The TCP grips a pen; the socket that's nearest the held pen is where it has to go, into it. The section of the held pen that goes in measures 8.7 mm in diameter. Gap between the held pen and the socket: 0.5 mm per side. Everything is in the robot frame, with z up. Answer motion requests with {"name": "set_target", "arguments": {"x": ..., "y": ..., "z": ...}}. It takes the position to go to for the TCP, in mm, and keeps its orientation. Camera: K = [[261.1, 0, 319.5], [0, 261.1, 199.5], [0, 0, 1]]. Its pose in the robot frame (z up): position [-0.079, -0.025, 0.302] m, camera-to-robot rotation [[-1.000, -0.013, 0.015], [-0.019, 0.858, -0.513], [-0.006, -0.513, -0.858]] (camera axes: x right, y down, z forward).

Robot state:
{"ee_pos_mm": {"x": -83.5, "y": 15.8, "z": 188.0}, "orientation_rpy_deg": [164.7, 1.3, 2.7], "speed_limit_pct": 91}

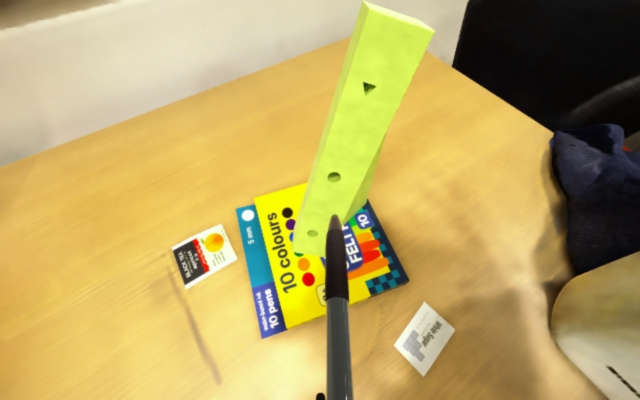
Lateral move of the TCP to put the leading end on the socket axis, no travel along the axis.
{"name": "set_target", "arguments": {"x": -84.0, "y": 16.6, "z": 185.2}}
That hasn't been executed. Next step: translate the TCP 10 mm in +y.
{"name": "set_target", "arguments": {"x": -83.5, "y": 25.8, "z": 188.0}}
